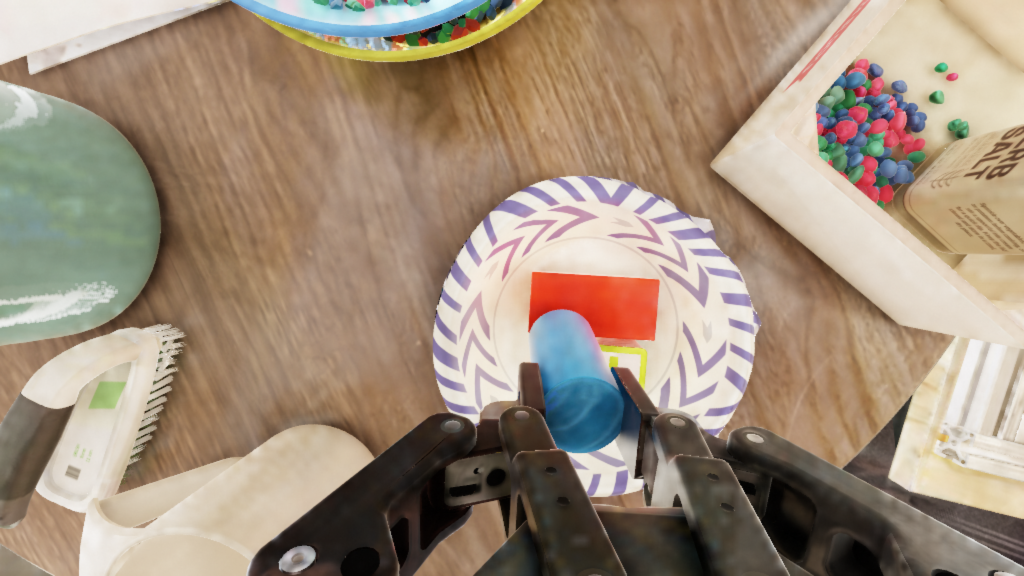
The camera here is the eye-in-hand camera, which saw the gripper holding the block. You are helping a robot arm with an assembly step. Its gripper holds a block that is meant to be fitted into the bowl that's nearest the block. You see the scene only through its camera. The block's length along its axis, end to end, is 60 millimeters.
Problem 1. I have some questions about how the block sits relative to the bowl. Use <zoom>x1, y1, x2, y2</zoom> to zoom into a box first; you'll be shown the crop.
<zoom>350, 16, 910, 576</zoom>
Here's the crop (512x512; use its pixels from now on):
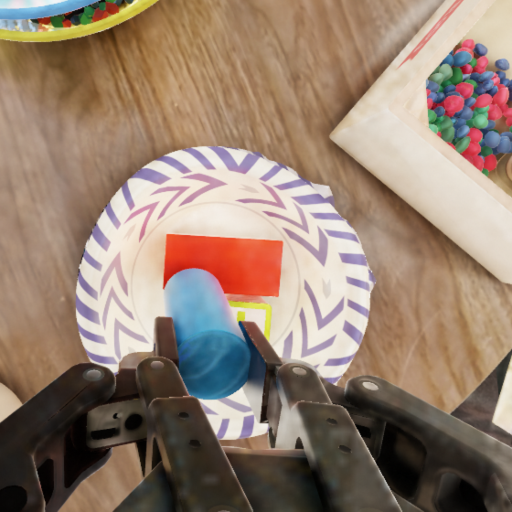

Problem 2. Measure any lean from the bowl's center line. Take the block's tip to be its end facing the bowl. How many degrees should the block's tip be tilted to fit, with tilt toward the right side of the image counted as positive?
3°

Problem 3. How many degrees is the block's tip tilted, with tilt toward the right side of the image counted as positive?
-3°

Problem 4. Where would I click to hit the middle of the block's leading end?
(192, 295)

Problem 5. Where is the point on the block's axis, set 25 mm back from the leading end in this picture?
(199, 319)

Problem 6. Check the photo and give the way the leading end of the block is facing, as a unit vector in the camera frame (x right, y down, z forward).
[-0.01, -0.31, 0.95]

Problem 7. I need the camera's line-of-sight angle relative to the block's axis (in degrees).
26

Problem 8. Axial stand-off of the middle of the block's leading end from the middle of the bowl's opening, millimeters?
Hard to tell from nearly end-on: roughly 0 to 11 mm. A side view would help.

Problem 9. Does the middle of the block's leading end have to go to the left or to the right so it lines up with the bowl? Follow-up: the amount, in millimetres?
13.3 mm right

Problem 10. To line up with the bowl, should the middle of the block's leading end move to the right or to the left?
right

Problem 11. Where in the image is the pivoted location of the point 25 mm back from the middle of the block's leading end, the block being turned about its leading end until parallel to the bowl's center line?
(196, 306)

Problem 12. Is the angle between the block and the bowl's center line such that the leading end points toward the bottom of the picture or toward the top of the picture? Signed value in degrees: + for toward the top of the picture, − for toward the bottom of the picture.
14

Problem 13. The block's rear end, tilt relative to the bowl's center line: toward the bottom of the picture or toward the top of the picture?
down

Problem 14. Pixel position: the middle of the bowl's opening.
(218, 299)

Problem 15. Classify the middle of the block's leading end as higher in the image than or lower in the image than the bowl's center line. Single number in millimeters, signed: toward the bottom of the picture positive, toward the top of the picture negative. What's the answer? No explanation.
-2.6

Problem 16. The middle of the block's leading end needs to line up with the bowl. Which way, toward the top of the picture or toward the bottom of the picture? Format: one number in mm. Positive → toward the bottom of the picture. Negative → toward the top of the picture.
2.6
